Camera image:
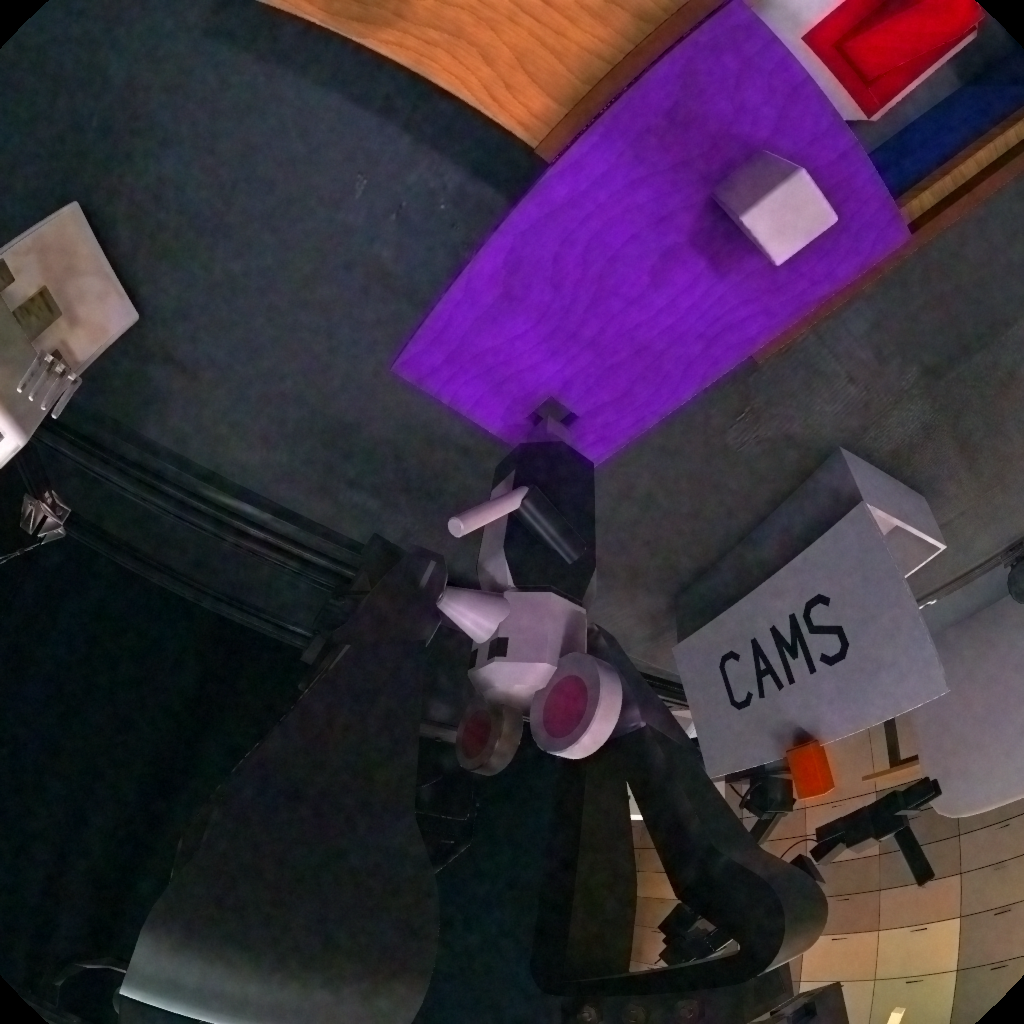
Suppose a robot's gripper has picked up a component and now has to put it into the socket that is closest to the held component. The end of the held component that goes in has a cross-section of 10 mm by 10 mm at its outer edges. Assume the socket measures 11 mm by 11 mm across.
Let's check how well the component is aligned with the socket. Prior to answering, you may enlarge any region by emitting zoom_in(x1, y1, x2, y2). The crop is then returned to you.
zoom_in(430, 360, 610, 540)
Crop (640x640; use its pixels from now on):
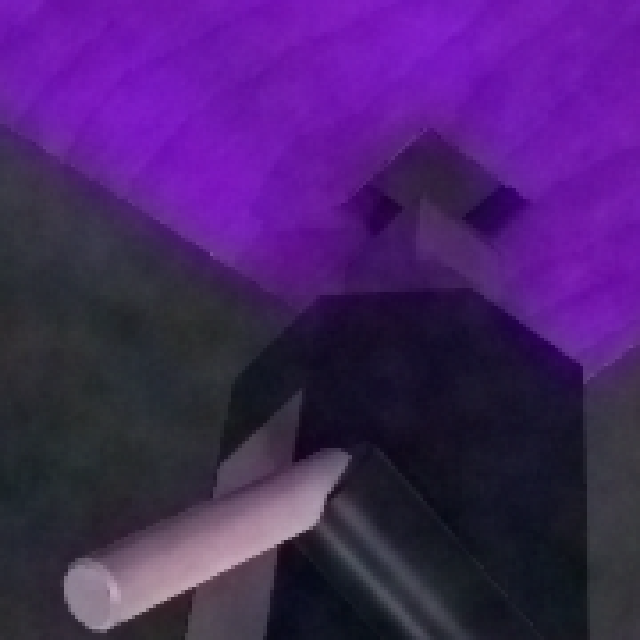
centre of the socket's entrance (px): (433, 206)
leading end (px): (428, 237)
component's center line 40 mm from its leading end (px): (401, 579)
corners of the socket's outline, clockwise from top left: (338, 208), (426, 130), (529, 205), (439, 277)
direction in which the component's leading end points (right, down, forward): [0.11, -0.72, 0.68]
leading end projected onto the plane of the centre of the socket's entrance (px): (429, 225)
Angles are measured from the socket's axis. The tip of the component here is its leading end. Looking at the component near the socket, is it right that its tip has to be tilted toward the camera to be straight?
Yes
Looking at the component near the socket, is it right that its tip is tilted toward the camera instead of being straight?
No
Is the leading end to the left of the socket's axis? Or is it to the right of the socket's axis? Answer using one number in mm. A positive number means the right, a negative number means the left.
-0.2
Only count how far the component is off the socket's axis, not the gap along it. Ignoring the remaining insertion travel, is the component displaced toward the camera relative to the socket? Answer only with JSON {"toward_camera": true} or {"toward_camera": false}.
{"toward_camera": false}
